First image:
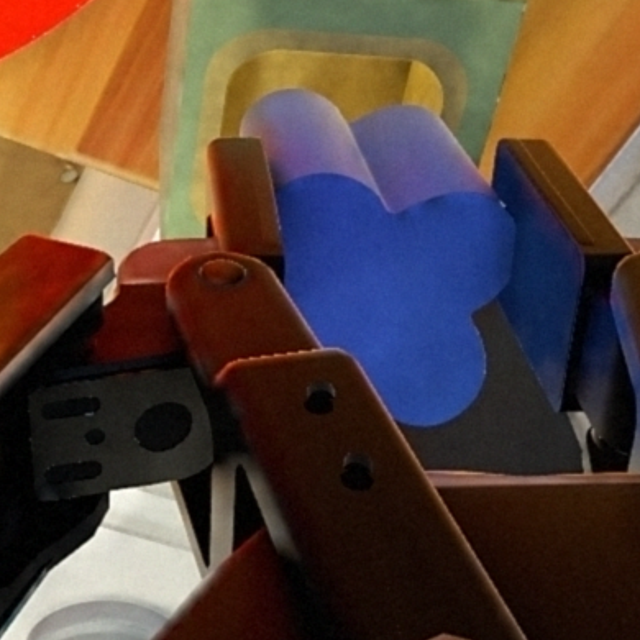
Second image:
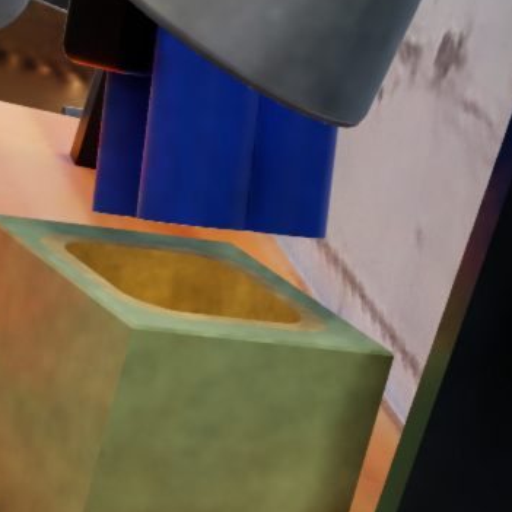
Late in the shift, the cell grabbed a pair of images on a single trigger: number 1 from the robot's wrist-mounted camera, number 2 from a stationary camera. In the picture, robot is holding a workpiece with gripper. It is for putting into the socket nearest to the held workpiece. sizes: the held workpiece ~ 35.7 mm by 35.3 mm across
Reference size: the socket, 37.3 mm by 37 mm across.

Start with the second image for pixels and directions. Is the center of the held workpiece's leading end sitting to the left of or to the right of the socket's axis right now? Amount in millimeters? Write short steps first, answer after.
Leading end at [208, 225], socket at [183, 281]
Gap along the axis ≈ 11.6 mm
Pushed straight in, it lands at [191, 286]
Its miss has a component of 9.2 px right
Scale that way ≈ 5.59 px/mm
Offset = 9.2 / 5.59 = 1.6 mm
Final answer: Right, 1.6 mm
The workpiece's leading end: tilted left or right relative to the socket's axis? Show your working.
Leading end at [208, 225]
20 mm back along its center line: [221, 113]
If it were straight, that would be at [237, 118]
The difference has a component of 17.3 px left
At about 5.65 px/mm, that's 17.3 / 5.65 = 3.1 mm
Its rear end leans asin(3.1 / 20) = 9° that way, so its leading end points right
Final answer: Right
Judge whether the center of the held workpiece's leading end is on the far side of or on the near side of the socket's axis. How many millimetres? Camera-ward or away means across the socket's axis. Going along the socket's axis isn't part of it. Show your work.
The second image: leading end at [208, 225], socket at [183, 281]
The first image: leading end at [334, 197], socket at [325, 147]
Let g be the gap along the axis, d the offset away from the second image's camera, and s the offset to the right in the second image
s ≈ 1.6 mm
In the second image it looks 10.9 mm out along the axis: 0.97 g + 0.24 d = 10.9
In the first image it looks -0.2 mm across the axis (right is positive): 0.79 d + 0.62 s = -0.2
Solving: g = 11.6 mm, d = -1.5 mm
Final answer: Near side, 1.5 mm
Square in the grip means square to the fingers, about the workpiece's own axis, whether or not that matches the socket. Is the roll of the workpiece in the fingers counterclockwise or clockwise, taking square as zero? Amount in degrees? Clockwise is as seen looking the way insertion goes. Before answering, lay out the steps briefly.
Across its leading end, its midline runs from [119, 216] to [294, 234]
Square in the fingers, that would run from [127, 217] to [286, 232]
So it's rolled about 9° clockwise
Final answer: Clockwise, 9°
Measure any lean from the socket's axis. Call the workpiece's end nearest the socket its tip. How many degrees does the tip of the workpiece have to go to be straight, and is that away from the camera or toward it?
11°, away from the camera
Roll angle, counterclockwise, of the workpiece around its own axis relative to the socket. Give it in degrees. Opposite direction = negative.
-4
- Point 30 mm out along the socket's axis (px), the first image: [348, 256]
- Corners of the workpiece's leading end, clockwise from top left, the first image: [248, 79], [463, 111], [413, 307], [211, 279]
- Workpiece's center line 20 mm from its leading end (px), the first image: [352, 246]
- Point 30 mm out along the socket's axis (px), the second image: [226, 123]
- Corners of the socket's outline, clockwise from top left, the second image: [48, 237], [220, 257], [320, 327], [142, 307]
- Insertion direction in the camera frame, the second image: [-0.25, 0.94, 0.25]
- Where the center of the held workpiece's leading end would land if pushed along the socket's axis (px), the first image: [326, 158]
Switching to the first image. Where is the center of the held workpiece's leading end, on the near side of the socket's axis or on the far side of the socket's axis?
Far side
